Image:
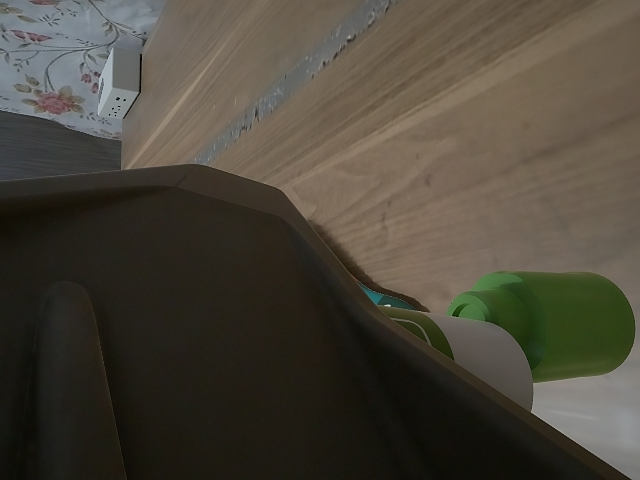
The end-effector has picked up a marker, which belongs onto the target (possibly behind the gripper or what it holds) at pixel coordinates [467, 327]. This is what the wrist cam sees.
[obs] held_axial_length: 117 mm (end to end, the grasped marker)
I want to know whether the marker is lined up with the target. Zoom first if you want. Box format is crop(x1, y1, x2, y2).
crop(300, 140, 640, 480)
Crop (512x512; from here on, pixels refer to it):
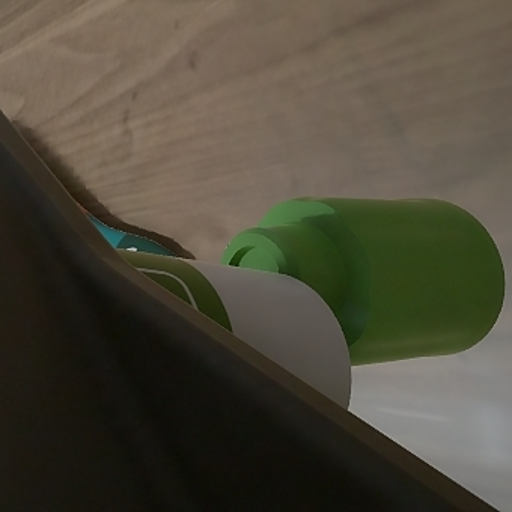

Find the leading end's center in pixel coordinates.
(270, 369)

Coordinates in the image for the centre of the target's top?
(252, 283)

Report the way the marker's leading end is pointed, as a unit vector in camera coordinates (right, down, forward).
[0.82, 0.18, 0.54]

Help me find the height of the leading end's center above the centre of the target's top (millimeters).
1.9 mm

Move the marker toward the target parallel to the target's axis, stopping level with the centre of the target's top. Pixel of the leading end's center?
(285, 368)

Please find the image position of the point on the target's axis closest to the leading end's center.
(238, 283)

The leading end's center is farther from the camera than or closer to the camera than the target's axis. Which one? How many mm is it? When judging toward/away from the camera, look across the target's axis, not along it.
closer, 2.6 mm

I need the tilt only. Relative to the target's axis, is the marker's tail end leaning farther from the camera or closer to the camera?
closer

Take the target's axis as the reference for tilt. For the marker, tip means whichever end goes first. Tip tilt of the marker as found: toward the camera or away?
As found, the tip is tilted 4° away from the camera.

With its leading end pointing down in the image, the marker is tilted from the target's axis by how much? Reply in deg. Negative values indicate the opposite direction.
6
